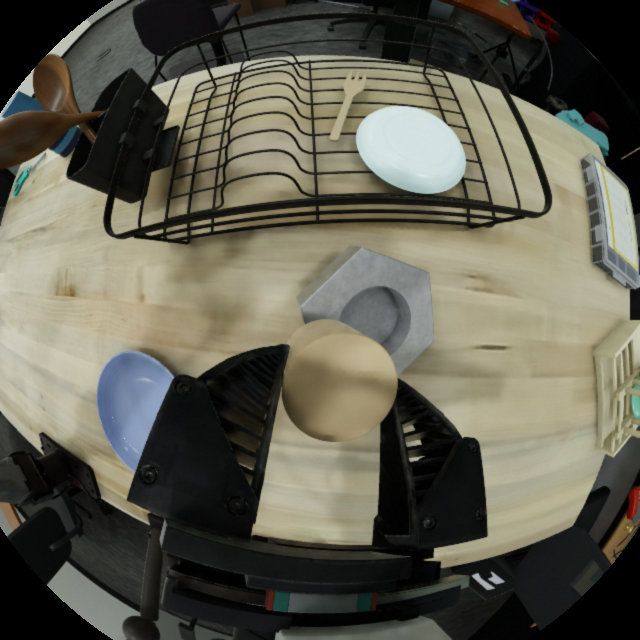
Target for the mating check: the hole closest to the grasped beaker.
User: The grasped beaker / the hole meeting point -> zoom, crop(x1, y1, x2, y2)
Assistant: crop(200, 190, 520, 510)
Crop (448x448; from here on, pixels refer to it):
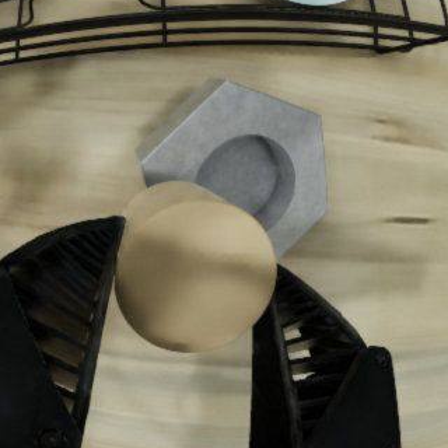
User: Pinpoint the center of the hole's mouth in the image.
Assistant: (246,189)
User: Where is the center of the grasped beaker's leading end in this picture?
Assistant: (174,239)
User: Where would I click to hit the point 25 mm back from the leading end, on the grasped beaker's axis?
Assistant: (183,255)
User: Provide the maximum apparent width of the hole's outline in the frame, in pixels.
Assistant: 111
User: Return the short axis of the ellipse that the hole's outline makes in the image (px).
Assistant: 96
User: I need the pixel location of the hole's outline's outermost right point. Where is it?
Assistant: (295,186)
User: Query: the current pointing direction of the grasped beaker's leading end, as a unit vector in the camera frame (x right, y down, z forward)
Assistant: [-0.13, -0.11, 0.98]
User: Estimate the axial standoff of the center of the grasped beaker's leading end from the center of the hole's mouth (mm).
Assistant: 19
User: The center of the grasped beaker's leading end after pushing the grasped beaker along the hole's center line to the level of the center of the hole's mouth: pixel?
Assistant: (167,223)
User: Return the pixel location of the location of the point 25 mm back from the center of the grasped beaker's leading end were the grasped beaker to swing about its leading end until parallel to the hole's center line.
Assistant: (186,265)
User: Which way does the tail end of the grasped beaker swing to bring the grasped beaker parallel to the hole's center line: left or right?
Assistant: Right
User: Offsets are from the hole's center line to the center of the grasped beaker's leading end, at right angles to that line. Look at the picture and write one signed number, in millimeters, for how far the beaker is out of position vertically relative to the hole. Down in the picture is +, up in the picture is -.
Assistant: +16 mm
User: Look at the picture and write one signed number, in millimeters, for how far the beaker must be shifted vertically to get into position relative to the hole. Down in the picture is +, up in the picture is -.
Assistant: -16 mm
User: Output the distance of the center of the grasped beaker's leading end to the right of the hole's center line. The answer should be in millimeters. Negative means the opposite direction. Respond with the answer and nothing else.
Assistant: -44
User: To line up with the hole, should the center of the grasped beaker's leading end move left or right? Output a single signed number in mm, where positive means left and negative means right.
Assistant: -44
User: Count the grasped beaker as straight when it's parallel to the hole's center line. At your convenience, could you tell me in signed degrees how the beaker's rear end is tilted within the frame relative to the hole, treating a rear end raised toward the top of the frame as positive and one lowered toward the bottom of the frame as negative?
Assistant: +11.3°
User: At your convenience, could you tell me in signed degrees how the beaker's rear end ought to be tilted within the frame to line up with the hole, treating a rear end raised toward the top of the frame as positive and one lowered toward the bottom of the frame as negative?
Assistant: -11.3°
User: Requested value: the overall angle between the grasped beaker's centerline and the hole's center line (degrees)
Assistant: 11.7
